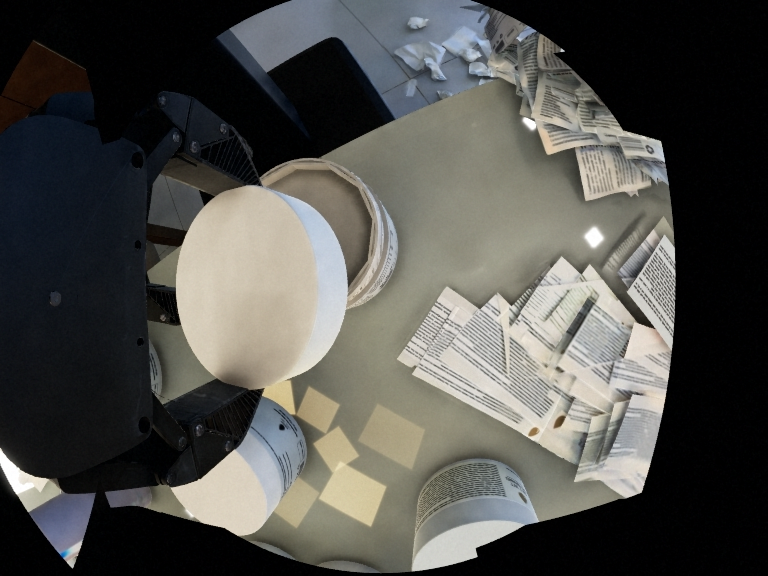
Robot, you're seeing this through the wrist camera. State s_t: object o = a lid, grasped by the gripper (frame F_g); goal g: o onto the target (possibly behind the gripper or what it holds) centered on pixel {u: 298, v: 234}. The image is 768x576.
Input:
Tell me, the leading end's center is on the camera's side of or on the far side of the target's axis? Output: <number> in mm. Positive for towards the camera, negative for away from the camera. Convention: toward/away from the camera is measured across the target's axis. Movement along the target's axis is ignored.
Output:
-6.9

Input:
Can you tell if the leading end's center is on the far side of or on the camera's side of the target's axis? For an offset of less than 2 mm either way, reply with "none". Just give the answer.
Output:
far side
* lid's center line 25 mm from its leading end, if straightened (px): (242, 287)
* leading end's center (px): (266, 286)
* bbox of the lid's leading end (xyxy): [208, 195, 347, 377]

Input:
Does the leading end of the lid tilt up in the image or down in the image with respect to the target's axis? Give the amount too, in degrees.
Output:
up, 2 deg

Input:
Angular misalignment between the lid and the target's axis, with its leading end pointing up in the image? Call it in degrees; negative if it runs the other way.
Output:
2

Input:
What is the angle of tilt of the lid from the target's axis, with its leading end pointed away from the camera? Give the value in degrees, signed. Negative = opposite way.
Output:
-13
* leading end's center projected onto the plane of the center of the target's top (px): (279, 286)
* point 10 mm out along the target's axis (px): (291, 231)
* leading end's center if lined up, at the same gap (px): (286, 229)
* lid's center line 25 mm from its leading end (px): (233, 287)
